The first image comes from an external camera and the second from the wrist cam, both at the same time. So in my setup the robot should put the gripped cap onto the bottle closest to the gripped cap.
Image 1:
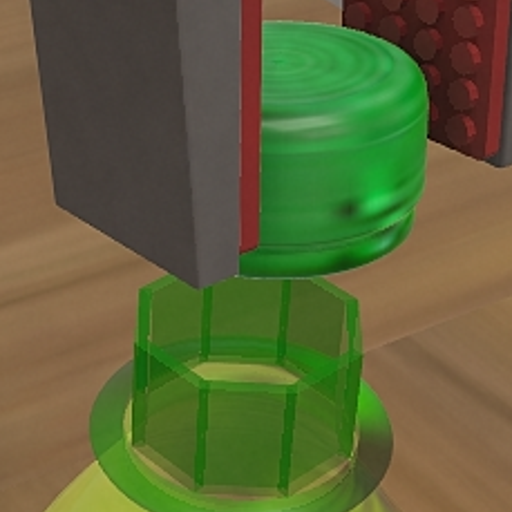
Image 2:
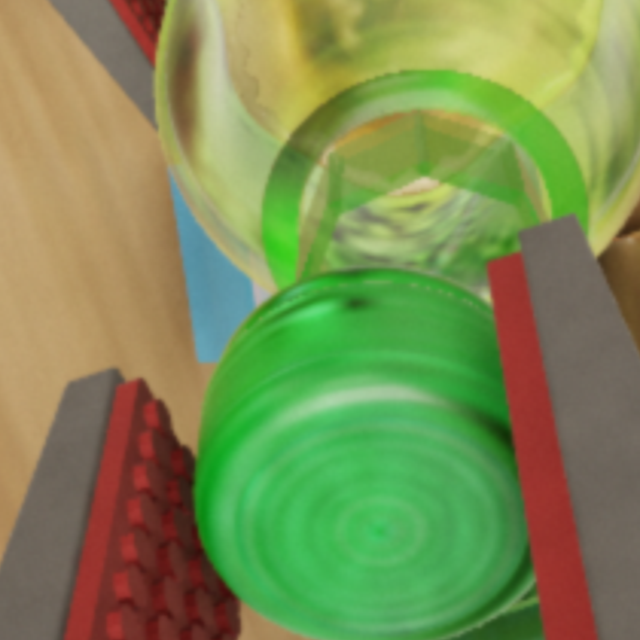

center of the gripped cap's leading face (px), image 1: (277, 217)
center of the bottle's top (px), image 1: (248, 320)
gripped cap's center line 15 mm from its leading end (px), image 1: (277, 82)
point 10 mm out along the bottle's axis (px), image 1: (254, 238)
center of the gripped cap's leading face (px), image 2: (373, 397)
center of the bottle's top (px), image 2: (430, 288)
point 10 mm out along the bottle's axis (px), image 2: (435, 340)
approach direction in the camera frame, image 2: [0.05, -0.39, 0.92]
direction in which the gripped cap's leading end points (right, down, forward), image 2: [0.02, -0.51, 0.86]
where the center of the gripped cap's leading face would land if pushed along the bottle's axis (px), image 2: (373, 357)
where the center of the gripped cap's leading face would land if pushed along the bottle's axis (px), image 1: (273, 275)
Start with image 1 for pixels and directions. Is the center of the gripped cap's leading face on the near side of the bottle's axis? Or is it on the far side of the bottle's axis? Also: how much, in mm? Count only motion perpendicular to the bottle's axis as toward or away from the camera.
far side, 8.5 mm
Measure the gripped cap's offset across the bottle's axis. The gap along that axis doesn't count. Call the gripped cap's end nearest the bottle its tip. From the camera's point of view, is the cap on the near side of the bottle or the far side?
The far side.
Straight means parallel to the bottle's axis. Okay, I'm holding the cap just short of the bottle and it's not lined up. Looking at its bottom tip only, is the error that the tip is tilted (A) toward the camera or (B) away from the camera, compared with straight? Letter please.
A
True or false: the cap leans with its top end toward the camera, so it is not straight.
False
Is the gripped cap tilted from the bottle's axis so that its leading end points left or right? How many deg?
right, 4°
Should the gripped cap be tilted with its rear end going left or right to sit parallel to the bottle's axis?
right
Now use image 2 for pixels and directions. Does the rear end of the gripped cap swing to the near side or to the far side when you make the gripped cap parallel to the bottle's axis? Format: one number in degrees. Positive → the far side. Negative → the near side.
-8
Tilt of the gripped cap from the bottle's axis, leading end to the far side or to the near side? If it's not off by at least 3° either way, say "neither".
near side
